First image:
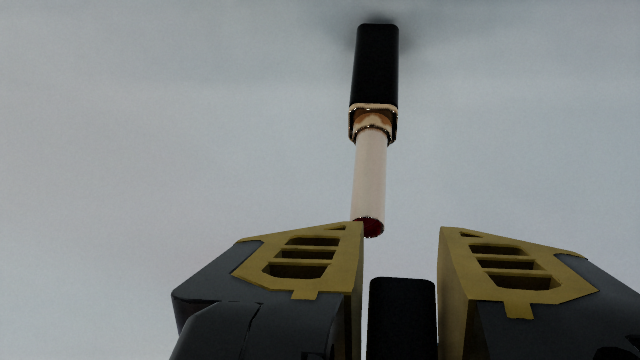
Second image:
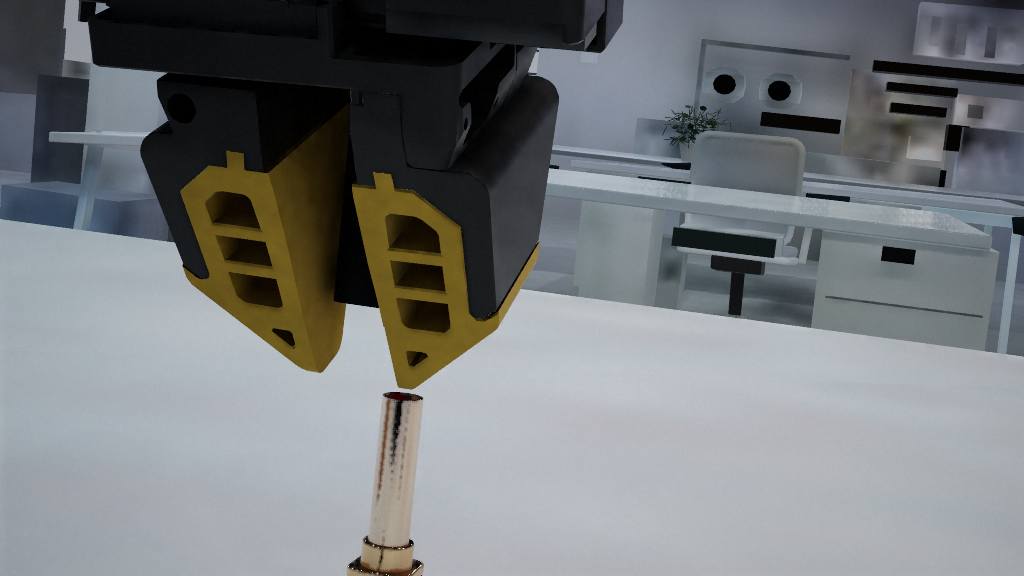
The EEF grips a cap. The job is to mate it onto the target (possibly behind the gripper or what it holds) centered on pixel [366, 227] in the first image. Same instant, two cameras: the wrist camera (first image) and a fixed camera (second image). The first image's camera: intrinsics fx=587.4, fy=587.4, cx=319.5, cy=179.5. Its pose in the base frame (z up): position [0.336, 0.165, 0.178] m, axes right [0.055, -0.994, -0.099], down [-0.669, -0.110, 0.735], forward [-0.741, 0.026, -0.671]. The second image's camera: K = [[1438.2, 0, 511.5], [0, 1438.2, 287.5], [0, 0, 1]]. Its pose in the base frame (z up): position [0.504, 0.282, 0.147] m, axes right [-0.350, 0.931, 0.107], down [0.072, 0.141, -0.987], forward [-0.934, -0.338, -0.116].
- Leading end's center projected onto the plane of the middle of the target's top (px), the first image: (401, 227)
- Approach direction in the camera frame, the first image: [0.10, -0.73, 0.67]
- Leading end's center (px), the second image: (373, 302)
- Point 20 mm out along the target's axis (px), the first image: (362, 295)
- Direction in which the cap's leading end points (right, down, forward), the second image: [-0.10, 0.99, 0.12]
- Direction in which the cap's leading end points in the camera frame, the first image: [0.10, -0.73, 0.67]
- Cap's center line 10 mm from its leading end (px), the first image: (400, 334)
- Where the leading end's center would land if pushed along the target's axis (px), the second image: (364, 390)
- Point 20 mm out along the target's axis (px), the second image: (412, 307)
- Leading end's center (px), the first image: (400, 295)
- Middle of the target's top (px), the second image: (403, 396)
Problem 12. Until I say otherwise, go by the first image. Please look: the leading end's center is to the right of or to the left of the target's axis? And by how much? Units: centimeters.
0.88 cm right
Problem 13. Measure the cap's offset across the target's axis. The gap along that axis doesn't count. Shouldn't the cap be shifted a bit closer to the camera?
No
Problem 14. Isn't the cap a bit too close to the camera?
Yes
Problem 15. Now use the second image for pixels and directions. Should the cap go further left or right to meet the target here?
right
